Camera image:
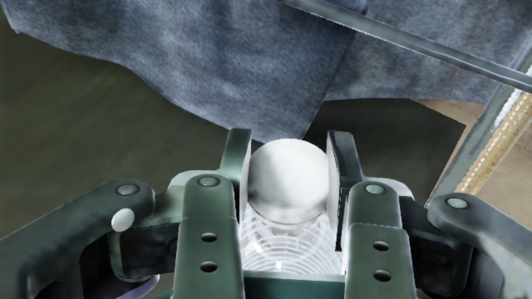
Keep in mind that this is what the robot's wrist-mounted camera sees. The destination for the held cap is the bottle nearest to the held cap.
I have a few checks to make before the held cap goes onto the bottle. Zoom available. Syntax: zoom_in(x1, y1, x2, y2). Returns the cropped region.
zoom_in(210, 120, 360, 270)
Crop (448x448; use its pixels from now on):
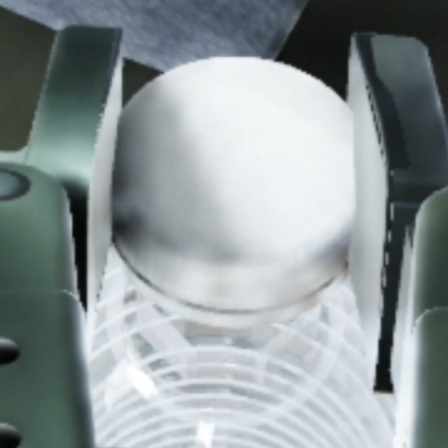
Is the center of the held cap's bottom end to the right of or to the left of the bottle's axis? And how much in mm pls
0 mm
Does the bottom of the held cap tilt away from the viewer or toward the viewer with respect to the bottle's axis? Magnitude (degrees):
9.1 deg toward
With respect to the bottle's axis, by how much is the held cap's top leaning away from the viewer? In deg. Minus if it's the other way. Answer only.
+9.1
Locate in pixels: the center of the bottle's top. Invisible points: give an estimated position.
[228, 273]
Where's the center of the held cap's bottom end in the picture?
[234, 217]
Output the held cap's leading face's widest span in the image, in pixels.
260
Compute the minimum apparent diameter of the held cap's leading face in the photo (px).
212
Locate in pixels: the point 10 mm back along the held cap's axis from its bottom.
[237, 162]
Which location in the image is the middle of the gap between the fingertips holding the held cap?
[237, 115]
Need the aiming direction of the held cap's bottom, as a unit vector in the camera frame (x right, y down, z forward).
[0.00, 0.63, 0.77]
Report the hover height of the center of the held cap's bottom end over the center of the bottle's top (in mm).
16
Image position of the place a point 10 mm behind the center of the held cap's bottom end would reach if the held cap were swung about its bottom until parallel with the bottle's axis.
[237, 175]
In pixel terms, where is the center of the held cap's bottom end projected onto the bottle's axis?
[232, 216]
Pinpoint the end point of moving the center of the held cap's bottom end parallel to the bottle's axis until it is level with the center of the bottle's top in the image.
[230, 274]
